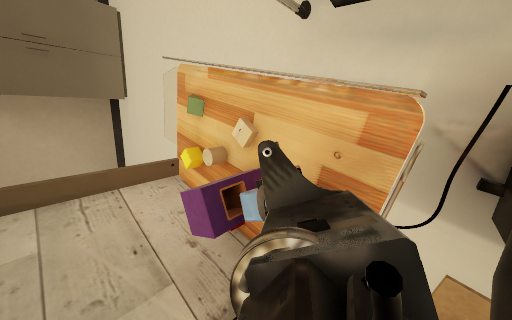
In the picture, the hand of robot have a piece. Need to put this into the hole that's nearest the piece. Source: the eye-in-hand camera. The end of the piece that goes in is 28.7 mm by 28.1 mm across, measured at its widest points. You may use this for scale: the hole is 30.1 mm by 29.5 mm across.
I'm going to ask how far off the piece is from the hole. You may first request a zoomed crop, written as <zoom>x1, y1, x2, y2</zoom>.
<zoom>180, 150, 280, 250</zoom>
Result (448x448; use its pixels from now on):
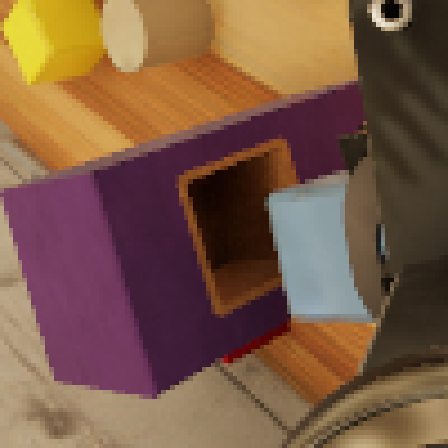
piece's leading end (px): (317, 241)
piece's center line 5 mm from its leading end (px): (333, 240)
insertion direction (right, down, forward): [-0.68, 0.20, 0.71]
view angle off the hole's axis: 37.4°
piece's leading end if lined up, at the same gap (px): (300, 218)
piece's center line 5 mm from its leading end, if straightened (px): (332, 241)
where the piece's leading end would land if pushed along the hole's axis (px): (269, 244)
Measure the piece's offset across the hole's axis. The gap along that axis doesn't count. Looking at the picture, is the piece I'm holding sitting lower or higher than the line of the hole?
lower
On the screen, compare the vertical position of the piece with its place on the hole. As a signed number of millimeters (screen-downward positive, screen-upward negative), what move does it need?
-5.5 mm
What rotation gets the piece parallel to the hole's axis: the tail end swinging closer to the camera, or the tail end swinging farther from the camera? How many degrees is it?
closer, 3.3°
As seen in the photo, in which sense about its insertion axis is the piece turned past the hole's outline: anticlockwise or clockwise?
clockwise
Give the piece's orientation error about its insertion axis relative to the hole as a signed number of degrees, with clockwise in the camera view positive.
5.6°
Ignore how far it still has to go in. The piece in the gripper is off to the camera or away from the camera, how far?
Away from the camera, 4.8 mm.
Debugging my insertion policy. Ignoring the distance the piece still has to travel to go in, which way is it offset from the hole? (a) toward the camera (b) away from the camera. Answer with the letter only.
b
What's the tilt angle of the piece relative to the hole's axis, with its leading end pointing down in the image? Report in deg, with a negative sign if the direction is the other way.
0.4
